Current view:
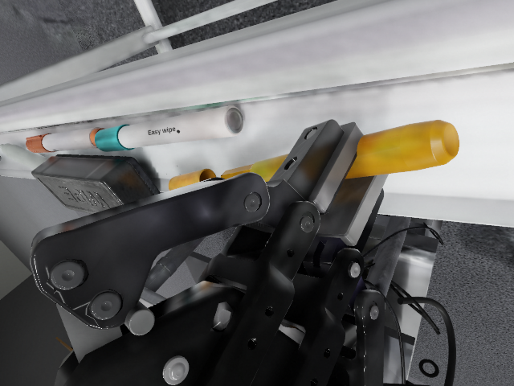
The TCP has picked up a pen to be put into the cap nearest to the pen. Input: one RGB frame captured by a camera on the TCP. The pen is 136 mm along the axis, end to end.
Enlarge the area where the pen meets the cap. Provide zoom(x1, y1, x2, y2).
zoom(180, 140, 280, 240)
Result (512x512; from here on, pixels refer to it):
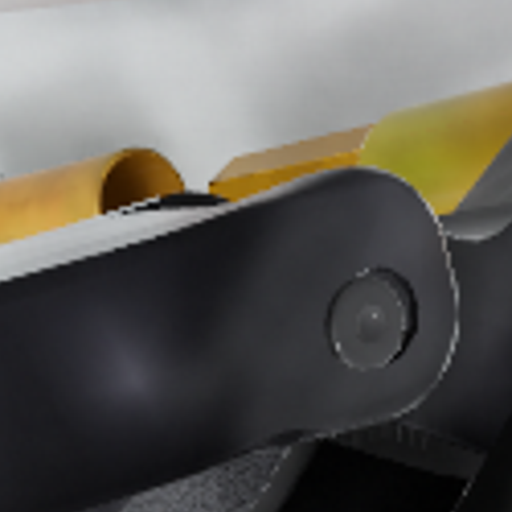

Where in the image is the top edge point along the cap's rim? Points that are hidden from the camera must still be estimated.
[134, 152]

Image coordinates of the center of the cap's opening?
[144, 207]

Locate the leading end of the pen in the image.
[251, 208]

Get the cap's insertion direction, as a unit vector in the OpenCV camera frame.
[-0.73, 0.09, 0.67]

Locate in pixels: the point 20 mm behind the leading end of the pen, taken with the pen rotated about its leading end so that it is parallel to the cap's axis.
[365, 189]

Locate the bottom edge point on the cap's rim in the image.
[154, 262]

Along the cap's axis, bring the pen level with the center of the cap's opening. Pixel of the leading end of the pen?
[160, 224]

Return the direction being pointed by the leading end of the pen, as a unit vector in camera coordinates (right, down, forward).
[-0.56, 0.06, 0.82]

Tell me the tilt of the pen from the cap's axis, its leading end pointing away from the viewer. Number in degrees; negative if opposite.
13

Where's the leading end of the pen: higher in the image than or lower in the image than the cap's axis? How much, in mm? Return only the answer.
Lower, 3 mm
